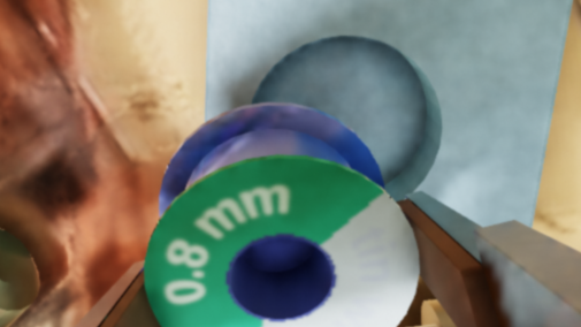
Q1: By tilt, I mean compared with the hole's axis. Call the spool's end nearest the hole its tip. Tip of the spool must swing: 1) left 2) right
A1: 2
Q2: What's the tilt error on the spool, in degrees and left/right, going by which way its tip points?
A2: 3° left
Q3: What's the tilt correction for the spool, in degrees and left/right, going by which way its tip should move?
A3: 3° right
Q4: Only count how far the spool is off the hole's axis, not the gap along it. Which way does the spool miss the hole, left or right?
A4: left
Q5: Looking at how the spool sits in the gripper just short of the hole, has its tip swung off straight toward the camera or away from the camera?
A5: Its tip has swung 10° toward the camera.
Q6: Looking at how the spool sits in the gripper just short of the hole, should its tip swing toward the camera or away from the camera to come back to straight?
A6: Its tip should swing 10° away from the camera.
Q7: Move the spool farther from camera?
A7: No
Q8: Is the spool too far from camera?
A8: Yes
